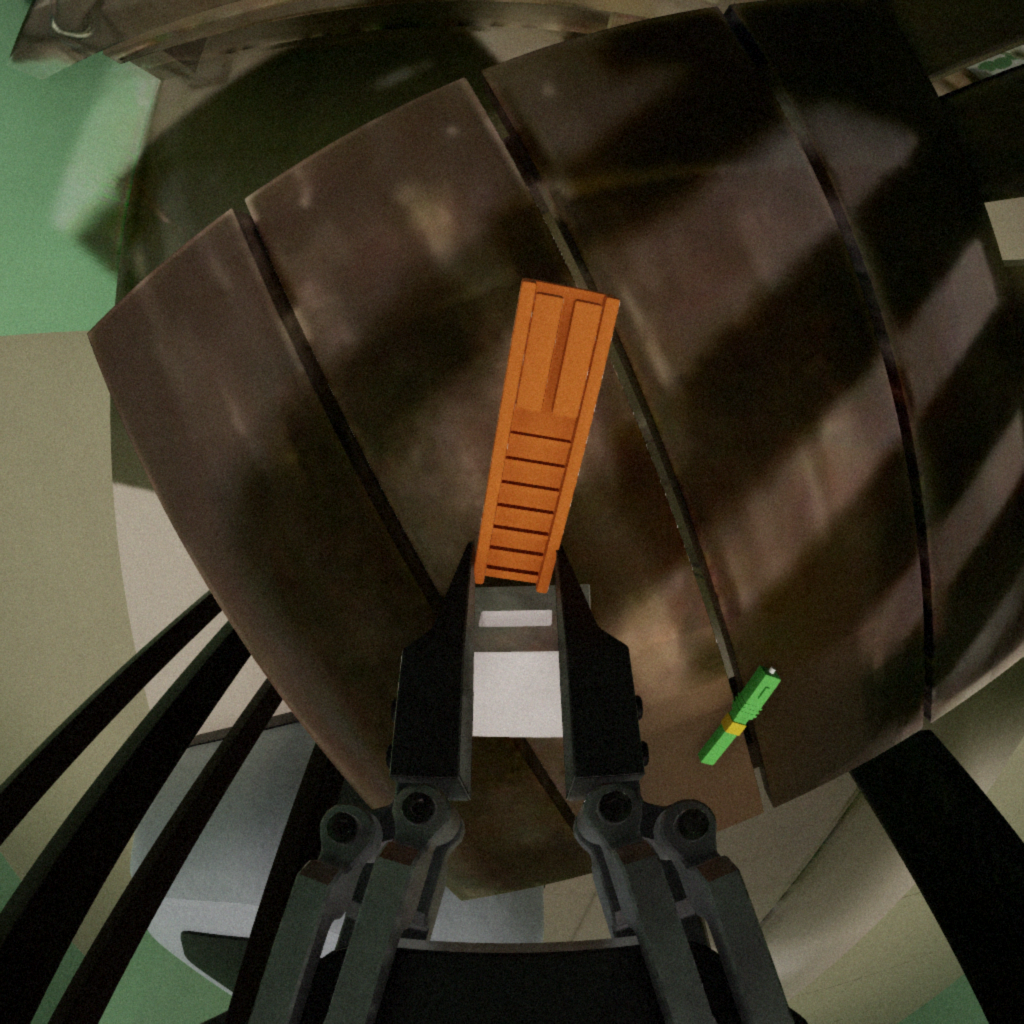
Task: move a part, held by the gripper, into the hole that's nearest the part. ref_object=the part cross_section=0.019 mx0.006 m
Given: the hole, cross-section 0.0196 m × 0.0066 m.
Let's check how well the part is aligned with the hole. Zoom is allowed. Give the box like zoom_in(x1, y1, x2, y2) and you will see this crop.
zoom_in(350, 360, 700, 710)
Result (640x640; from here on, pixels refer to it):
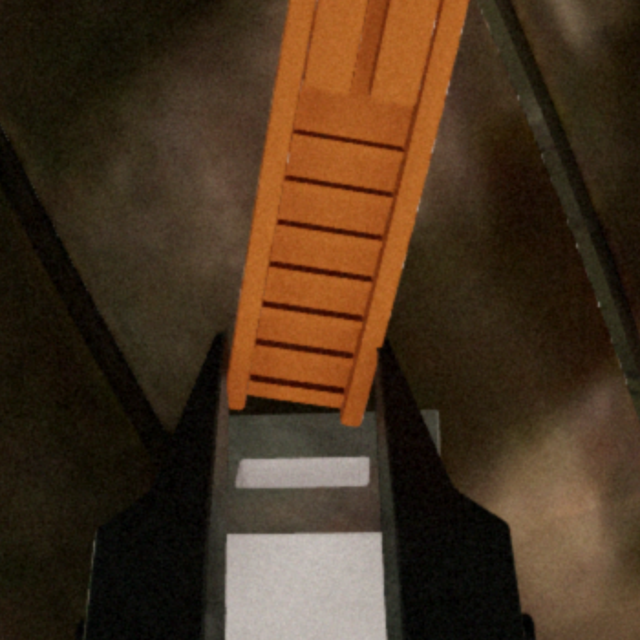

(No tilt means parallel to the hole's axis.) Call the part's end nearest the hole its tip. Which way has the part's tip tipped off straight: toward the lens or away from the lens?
Away from the lens, by 5°.

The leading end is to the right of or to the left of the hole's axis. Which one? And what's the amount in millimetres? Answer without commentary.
0 mm

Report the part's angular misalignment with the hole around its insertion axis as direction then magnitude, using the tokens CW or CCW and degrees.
CCW 4

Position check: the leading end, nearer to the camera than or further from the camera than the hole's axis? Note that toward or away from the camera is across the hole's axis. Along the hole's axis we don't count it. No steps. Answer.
nearer

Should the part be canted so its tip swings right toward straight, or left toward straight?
Right

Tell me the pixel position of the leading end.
[292, 405]

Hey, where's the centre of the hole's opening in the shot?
[302, 472]

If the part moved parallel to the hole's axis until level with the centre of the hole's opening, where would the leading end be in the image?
[302, 481]
